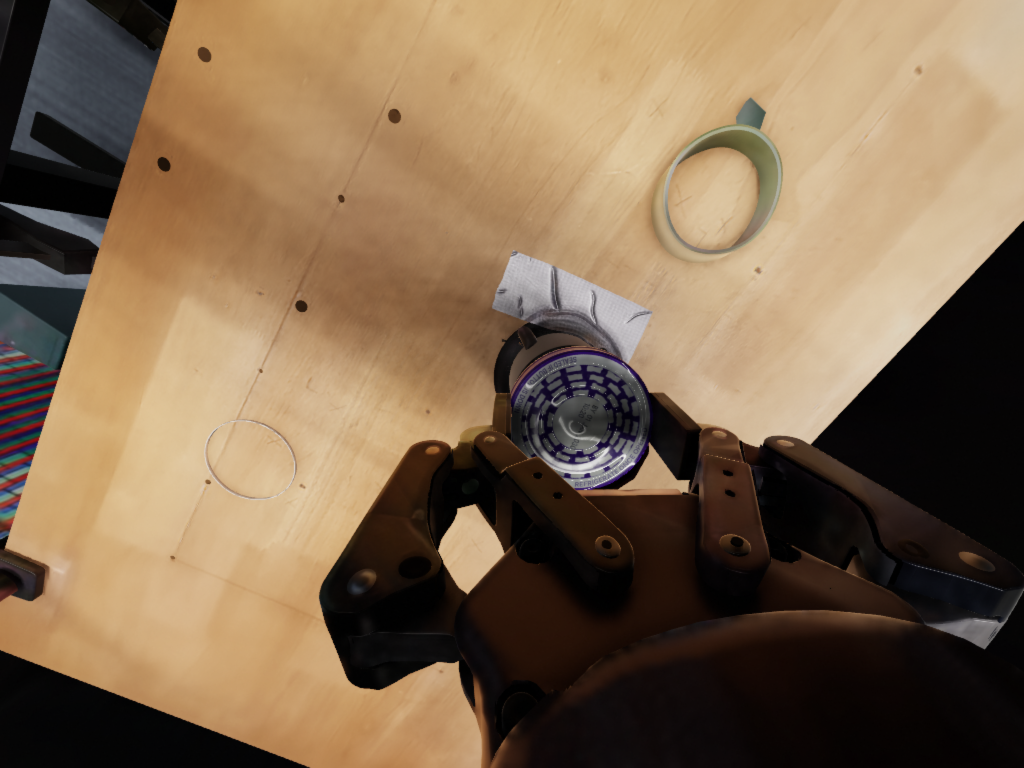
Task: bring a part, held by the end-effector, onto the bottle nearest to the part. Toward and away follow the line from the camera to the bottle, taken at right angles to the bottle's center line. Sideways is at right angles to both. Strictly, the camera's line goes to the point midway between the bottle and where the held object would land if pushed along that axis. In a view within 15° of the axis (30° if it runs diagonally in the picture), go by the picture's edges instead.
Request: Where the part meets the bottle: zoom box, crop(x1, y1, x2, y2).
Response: crop(350, 190, 710, 550)
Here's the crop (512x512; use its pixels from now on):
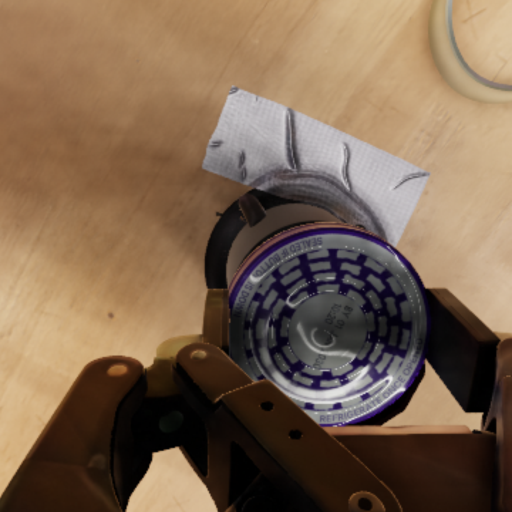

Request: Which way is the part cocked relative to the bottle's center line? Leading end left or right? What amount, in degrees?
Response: Left, 2 degrees

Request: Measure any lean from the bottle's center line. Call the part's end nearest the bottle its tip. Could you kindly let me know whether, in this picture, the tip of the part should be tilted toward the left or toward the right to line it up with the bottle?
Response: The tip should be tilted toward the right.

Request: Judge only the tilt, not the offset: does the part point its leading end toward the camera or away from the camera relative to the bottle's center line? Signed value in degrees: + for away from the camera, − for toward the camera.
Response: +4

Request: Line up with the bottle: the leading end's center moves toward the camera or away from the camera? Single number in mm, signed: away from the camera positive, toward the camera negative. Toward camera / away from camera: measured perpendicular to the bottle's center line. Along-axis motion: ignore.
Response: +20.9

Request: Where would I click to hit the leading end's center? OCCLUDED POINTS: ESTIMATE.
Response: [322, 324]

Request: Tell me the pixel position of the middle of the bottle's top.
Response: [341, 364]

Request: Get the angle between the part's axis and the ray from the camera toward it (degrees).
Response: 20 degrees

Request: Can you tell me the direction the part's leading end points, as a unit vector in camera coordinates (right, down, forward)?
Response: [-0.02, -0.20, 0.98]

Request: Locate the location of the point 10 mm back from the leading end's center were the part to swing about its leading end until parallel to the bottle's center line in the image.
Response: [328, 336]
